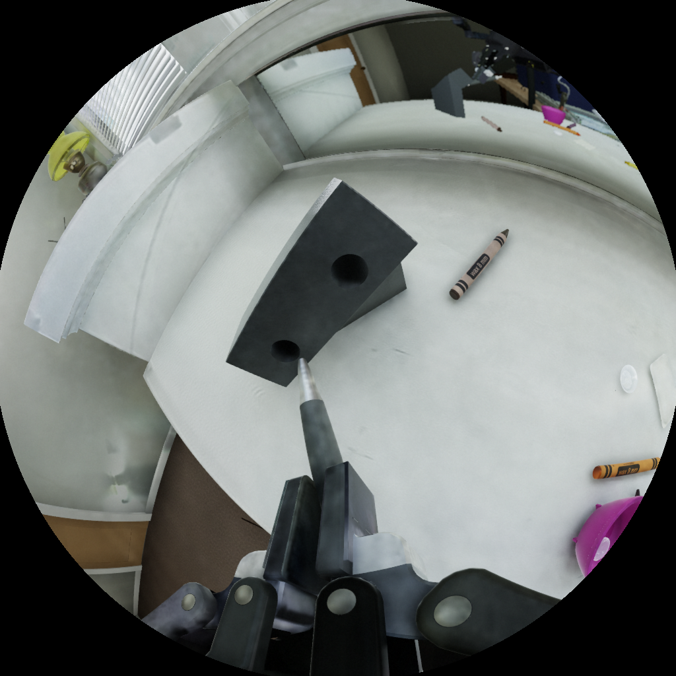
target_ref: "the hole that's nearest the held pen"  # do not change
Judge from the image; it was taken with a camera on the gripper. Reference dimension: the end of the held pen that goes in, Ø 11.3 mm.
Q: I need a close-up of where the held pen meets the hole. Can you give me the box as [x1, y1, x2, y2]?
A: [240, 310, 370, 440]
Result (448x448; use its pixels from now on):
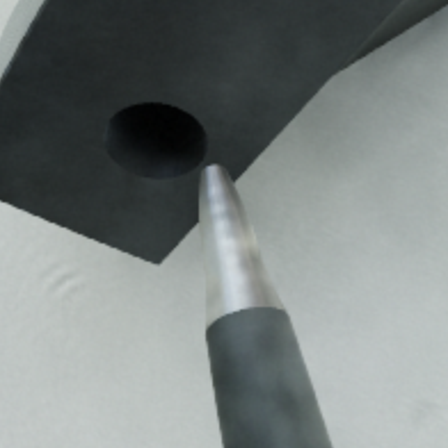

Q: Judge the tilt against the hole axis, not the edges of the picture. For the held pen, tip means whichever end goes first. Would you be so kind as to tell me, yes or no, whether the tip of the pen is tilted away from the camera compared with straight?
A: No

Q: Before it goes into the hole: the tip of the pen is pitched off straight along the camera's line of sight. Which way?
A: Toward the lens

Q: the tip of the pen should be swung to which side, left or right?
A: right

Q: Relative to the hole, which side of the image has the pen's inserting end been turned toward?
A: Left

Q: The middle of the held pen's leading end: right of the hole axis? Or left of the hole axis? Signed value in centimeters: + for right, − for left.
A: 0.83

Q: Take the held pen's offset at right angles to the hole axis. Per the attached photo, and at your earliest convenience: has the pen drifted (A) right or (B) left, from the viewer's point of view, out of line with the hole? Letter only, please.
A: A

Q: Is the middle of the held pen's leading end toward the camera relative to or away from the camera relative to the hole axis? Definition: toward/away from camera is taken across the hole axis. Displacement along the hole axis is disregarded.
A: Toward

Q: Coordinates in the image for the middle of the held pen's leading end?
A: [213, 171]

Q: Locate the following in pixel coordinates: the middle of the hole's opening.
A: [155, 142]

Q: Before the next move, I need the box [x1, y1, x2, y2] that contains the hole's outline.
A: [103, 102, 207, 178]

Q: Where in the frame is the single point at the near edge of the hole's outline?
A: [157, 102]

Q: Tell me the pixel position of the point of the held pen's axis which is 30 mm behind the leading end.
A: [259, 376]

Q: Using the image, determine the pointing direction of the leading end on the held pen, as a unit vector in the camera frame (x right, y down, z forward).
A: [-0.26, -0.72, 0.65]

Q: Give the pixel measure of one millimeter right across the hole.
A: 6.9

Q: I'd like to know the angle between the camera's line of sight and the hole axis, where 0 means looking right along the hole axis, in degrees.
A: 44 degrees

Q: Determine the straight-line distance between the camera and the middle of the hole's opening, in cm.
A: 12.0 cm

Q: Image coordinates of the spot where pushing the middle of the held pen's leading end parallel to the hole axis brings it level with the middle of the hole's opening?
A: [215, 122]

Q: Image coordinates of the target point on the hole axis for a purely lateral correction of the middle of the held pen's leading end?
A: [150, 191]

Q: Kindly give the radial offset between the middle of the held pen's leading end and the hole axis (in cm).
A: 0.96 cm
